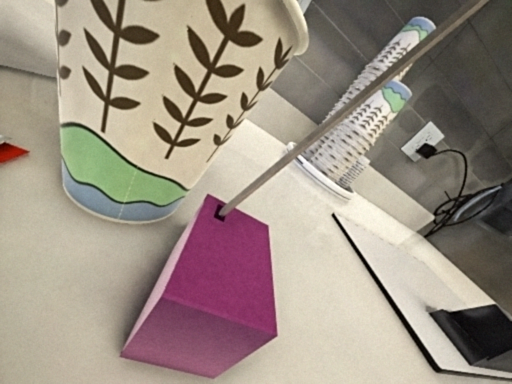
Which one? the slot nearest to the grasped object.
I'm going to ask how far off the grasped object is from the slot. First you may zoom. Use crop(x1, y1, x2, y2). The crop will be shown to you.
crop(170, 140, 280, 250)
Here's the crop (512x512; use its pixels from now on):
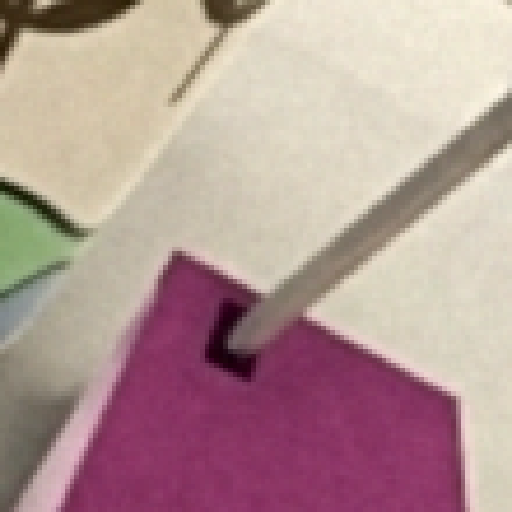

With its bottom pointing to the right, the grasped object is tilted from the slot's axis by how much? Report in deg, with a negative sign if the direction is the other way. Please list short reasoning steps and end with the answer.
Bottom at (233, 345)
20 mm back along its center line: (399, 208)
If it were straight, that would be at (352, 176)
The difference has a component of 57.5 px to the right
At about 12.39 px/mm, that's 57.5 / 12.39 = 4.6 mm
Its tail end leans asin(4.6 / 20) = 13° that way, so its bottom points to the left
Answer: -13

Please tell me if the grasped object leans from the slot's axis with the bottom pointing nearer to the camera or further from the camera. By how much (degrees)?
nearer, 4°

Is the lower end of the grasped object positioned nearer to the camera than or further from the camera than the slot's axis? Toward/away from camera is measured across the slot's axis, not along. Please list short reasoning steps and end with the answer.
Bottom at (233, 345), slot at (236, 337)
Gap along the axis ≈ 1.3 mm
Pushed straight in, it lands at (226, 355)
Its miss has a component of 19.6 px nearer to the camera
Scale that way ≈ 6.65 px/mm
Offset = 19.6 / 6.65 = 2.9 mm
Answer: nearer
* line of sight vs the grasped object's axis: 59°
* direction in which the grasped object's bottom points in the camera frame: [-0.74, 0.60, 0.32]
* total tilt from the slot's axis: 14°
